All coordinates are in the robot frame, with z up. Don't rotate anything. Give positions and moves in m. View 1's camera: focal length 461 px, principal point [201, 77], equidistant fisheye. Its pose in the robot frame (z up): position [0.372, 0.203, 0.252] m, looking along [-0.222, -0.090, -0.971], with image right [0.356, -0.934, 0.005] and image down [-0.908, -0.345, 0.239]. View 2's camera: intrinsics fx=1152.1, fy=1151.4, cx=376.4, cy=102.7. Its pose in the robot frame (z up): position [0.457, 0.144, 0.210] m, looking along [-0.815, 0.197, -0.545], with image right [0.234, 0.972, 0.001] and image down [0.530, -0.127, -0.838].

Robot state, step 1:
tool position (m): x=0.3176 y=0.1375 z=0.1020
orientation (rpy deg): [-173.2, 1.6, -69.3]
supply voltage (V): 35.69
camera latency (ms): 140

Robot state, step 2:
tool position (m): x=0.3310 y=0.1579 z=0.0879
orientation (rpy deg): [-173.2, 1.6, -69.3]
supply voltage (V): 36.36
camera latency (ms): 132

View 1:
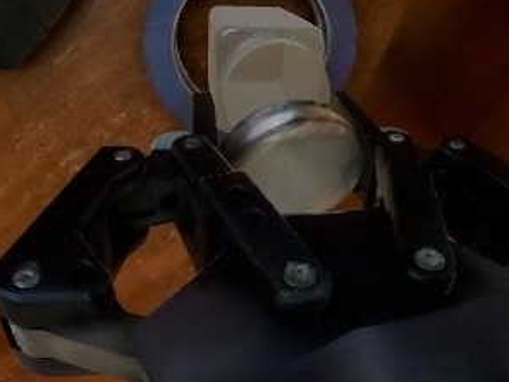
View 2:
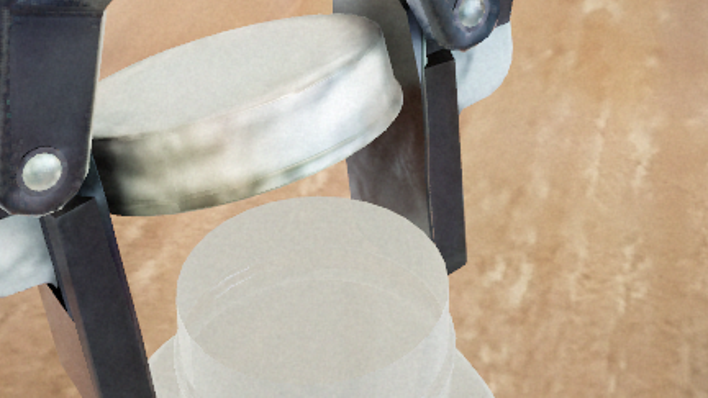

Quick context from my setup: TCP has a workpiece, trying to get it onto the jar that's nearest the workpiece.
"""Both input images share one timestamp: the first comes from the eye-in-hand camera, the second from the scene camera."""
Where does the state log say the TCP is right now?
x=0.3310 y=0.1579 z=0.0879
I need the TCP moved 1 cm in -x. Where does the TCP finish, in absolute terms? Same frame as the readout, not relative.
x=0.3210 y=0.1579 z=0.0879
